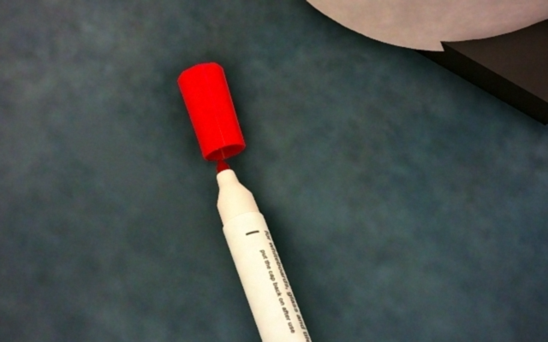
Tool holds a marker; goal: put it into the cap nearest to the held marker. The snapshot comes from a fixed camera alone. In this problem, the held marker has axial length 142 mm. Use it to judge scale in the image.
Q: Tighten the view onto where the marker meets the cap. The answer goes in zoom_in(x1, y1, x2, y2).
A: zoom_in(140, 120, 290, 270)
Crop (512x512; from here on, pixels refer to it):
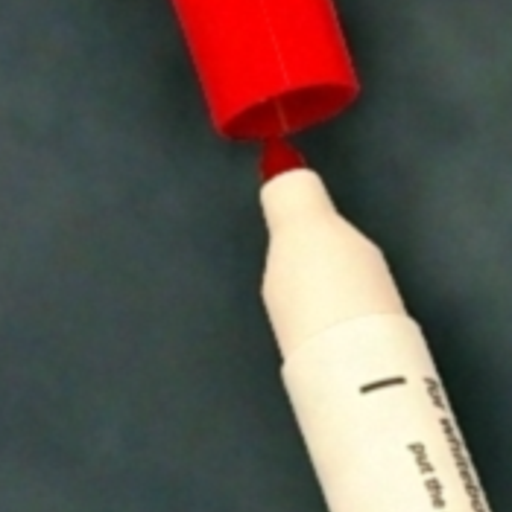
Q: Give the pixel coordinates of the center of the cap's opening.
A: [288, 111]
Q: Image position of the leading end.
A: [272, 140]
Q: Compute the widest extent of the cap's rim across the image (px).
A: 129 px
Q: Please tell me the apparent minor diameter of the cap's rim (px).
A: 38 px
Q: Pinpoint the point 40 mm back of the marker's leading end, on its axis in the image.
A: [395, 471]
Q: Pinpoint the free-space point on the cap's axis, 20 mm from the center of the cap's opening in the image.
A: [345, 289]
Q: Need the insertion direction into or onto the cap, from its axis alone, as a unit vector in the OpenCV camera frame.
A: [-0.30, -0.92, 0.26]
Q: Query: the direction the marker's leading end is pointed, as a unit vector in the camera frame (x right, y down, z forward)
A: [-0.33, -0.81, 0.48]
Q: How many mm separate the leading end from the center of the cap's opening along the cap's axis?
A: 2.5 mm
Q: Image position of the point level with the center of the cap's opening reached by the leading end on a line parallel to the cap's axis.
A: [265, 118]
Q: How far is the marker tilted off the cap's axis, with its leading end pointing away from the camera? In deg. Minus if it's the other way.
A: 14
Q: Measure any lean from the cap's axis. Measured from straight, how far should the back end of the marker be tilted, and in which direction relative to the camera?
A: 14°, away from the camera
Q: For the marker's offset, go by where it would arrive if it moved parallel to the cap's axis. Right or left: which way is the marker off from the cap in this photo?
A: It's off to the left.
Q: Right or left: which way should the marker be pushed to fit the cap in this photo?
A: It should be pushed to the right.
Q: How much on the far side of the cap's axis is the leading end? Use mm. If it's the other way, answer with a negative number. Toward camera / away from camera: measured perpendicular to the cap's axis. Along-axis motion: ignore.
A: -0.2
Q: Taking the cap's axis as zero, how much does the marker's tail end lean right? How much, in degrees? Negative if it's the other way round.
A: 2
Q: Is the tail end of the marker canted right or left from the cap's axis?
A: right
